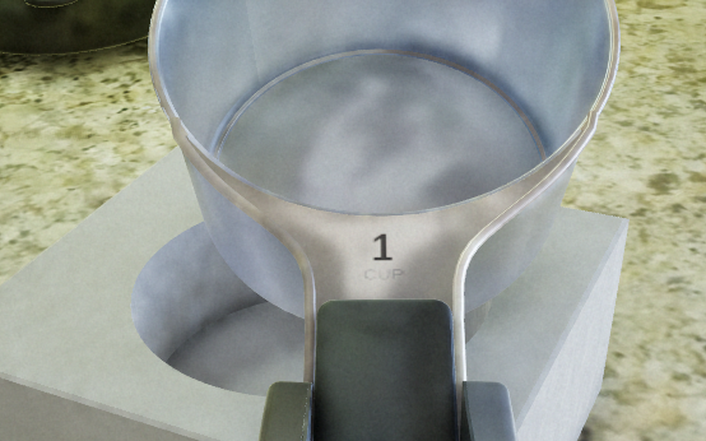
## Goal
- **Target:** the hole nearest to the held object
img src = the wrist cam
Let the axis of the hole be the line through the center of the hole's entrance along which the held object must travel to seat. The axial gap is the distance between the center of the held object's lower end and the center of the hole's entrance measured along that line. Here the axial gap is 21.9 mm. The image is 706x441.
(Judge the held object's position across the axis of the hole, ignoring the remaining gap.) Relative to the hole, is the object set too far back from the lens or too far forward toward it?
Too far back from the lens, 7.4 mm.
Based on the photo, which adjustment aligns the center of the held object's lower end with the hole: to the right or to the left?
Left
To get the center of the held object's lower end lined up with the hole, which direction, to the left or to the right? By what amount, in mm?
Left, 16.1 mm
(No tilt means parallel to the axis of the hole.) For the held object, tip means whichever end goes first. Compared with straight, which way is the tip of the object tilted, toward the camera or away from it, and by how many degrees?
Away from the camera, 25°
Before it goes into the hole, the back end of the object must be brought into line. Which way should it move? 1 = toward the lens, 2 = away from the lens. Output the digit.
2
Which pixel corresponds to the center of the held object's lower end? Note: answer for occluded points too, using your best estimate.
(377, 181)
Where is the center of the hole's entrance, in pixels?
(310, 284)
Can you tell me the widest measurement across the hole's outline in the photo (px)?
361 px
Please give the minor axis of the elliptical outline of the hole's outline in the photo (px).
201 px
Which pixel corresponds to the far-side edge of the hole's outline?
(311, 196)
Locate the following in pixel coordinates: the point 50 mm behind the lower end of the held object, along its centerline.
(381, 10)
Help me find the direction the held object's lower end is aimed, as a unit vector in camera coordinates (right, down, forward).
[0.05, 0.43, 0.90]
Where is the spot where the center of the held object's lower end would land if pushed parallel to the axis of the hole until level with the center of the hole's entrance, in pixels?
(378, 264)
